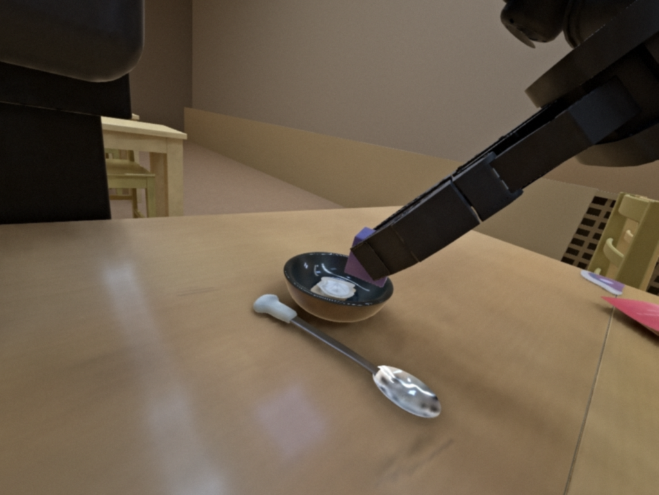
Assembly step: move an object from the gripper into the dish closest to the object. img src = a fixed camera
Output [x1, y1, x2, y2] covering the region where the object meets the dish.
[250, 120, 530, 400]
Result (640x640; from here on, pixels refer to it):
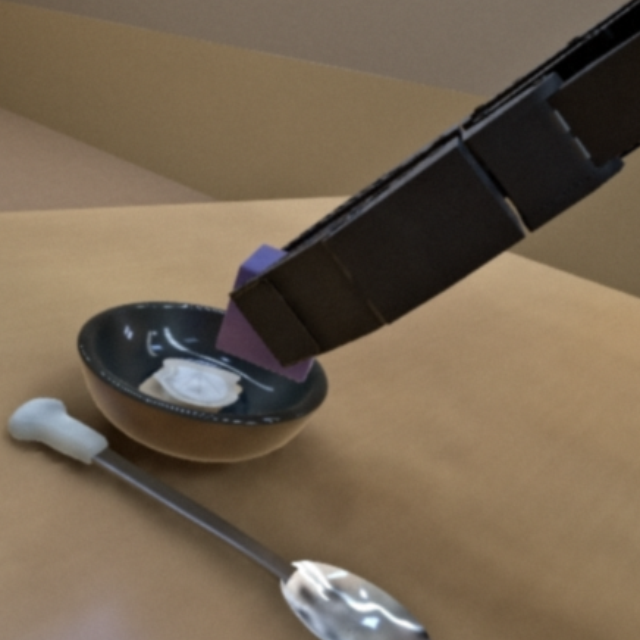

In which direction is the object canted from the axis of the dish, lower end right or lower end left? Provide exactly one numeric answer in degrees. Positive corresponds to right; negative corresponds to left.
-4

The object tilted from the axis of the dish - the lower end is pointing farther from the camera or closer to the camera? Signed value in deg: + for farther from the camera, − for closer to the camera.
+1

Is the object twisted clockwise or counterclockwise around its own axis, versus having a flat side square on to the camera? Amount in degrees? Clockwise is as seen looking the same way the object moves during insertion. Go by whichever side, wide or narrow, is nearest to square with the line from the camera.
6 deg clockwise

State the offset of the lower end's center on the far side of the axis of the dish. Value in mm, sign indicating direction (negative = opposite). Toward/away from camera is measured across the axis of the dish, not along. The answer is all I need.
-28.4

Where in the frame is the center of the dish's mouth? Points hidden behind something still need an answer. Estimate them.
(203, 351)

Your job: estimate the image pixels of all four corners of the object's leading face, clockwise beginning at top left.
(239, 318), (318, 349), (302, 384), (213, 348)

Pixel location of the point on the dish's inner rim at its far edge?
(217, 310)

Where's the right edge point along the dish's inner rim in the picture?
(315, 378)

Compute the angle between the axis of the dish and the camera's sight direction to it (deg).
64

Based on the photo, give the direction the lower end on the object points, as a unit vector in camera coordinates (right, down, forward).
[-0.24, 0.89, 0.39]

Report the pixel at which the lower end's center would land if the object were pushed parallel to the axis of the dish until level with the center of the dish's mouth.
(255, 402)

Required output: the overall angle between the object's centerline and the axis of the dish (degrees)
4
